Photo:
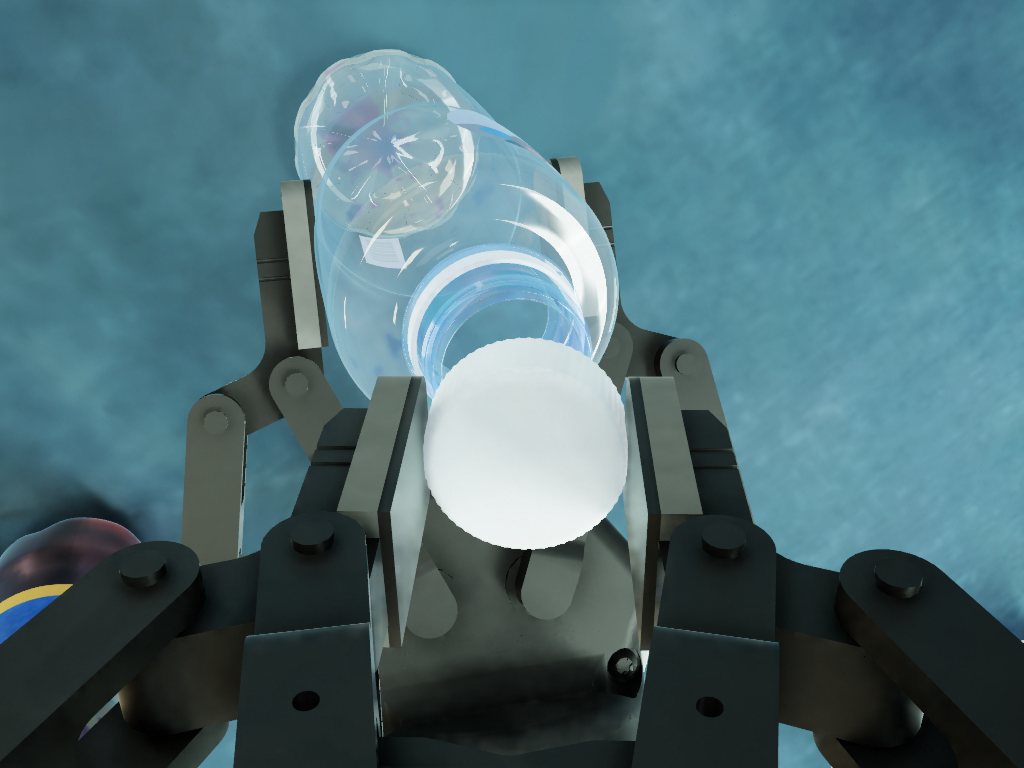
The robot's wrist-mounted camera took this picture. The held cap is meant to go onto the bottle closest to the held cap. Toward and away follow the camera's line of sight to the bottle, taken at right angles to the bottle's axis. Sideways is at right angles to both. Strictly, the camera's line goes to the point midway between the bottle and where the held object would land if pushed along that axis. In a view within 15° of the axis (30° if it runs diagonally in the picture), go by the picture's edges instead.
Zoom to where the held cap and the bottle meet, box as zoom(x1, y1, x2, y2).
zoom(400, 240, 740, 580)
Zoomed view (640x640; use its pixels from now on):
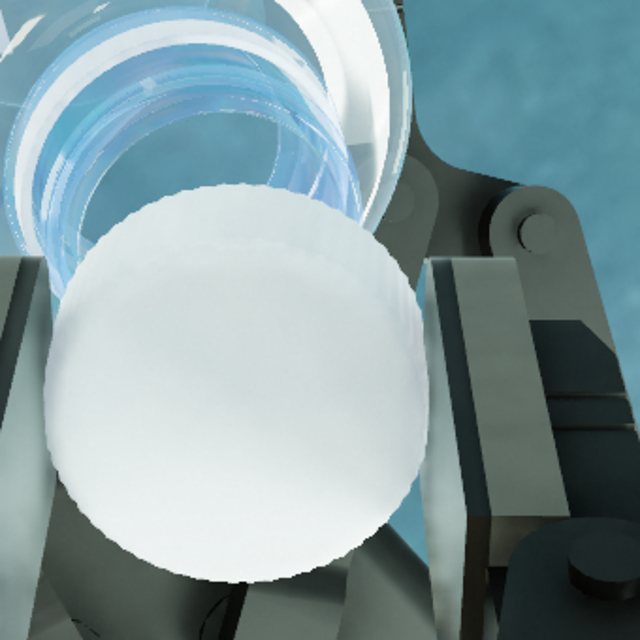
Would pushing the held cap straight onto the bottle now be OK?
Not yet. Swing the held cap's back end 13° to the right and 7° further from the camera, pivoting on its leading end. Move the held cap 2.8 mm to the right and 4.8 mm nearer to the camera. Then guide it straight on.
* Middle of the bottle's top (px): (214, 241)
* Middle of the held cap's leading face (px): (239, 356)
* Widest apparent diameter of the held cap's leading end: 374 px
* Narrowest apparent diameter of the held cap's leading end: 333 px
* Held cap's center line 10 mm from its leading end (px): (235, 411)
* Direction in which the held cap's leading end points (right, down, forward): [0.04, -0.41, 0.91]
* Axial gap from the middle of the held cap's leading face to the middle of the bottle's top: 11.5 mm
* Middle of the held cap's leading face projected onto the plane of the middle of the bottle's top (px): (209, 299)
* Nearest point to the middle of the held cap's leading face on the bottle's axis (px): (244, 296)
